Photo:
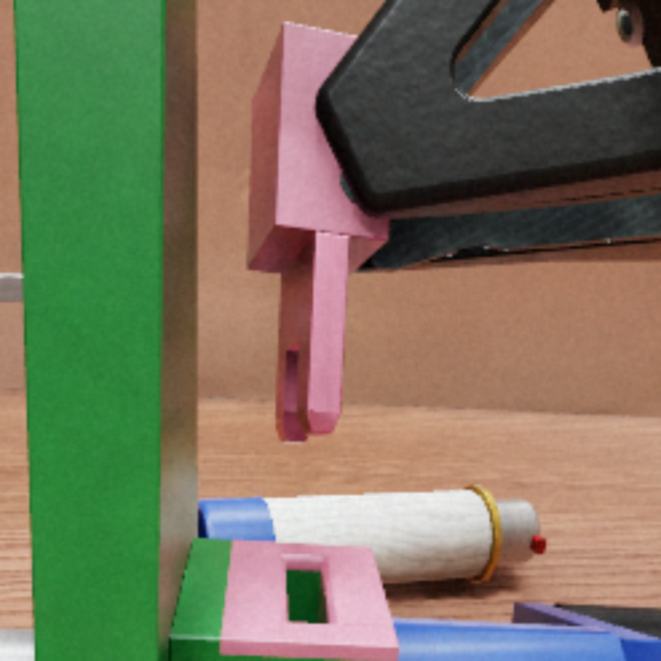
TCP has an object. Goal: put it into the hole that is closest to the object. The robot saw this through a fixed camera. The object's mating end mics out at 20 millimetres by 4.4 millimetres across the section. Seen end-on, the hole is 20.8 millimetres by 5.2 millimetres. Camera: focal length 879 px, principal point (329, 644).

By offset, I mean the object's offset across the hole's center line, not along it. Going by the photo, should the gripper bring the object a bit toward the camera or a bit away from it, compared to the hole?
A bit toward the camera, 13 mm.
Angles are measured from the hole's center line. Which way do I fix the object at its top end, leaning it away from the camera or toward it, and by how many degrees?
Toward the camera, 18°
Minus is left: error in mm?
-2 mm
